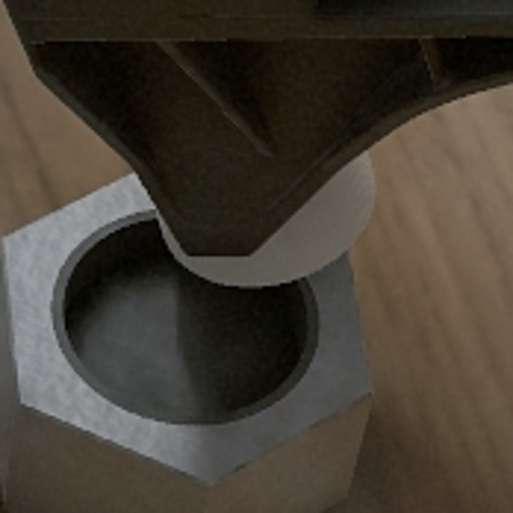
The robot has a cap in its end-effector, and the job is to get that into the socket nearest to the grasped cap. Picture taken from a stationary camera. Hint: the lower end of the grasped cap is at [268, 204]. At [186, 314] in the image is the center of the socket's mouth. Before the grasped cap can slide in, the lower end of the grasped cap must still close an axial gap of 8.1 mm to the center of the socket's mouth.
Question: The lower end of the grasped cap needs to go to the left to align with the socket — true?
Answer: Yes

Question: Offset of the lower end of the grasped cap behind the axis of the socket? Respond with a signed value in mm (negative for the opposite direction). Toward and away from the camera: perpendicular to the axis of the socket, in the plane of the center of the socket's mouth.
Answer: 20.4

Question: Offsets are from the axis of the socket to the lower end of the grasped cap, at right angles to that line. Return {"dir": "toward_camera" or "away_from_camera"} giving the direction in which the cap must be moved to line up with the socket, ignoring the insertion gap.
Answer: {"dir": "toward_camera"}

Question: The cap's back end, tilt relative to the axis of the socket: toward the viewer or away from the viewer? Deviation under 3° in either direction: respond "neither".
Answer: neither

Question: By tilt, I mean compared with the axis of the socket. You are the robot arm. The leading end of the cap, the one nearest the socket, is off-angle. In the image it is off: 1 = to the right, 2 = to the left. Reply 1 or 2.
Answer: 1

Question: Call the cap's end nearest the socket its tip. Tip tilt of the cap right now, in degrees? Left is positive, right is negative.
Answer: -19°
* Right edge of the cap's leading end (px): [375, 201]
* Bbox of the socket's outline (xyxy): [63, 216, 307, 416]
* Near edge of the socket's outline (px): [166, 413]
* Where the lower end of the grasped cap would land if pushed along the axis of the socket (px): [262, 233]
